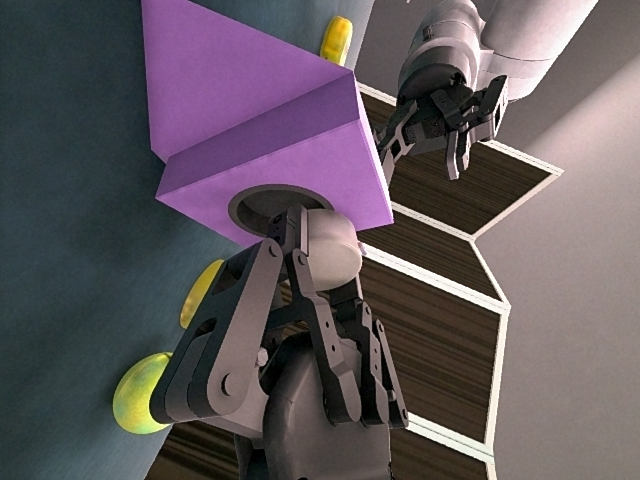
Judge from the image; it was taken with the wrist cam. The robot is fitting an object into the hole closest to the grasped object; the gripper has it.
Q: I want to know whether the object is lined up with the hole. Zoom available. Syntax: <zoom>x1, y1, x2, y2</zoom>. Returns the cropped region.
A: <zoom>130, 100, 410, 380</zoom>
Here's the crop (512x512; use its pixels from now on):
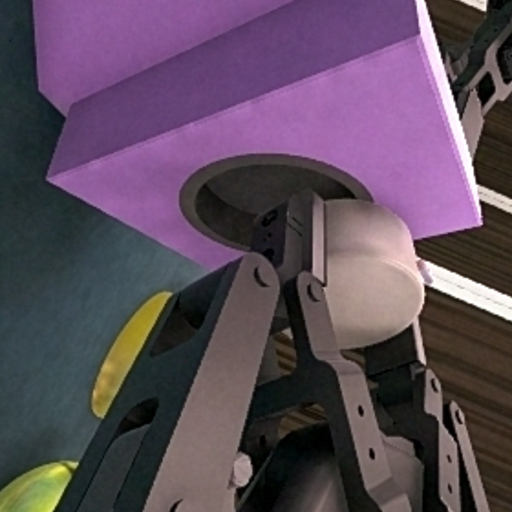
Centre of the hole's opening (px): (280, 215)
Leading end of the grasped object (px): (341, 253)
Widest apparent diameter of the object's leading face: 141 px
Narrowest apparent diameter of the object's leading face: 97 px
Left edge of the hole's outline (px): (196, 213)
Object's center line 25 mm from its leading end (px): (346, 305)
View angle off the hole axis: 59°
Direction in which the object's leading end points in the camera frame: [-0.08, -0.73, 0.68]
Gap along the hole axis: 8.0 mm
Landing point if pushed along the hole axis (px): (341, 234)
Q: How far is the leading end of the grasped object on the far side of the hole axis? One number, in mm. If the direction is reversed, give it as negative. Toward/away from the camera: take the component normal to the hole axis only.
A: 13.9
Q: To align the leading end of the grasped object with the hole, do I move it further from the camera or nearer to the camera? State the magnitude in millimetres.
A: Nearer, 13.9 mm
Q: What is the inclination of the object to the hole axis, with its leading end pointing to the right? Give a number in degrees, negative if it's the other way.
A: -2
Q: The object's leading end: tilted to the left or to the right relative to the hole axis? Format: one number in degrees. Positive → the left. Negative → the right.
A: 2
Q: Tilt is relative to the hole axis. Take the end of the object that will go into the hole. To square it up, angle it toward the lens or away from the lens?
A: Toward the lens
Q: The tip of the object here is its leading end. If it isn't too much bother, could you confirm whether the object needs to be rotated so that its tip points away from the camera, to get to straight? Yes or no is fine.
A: No
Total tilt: 17°
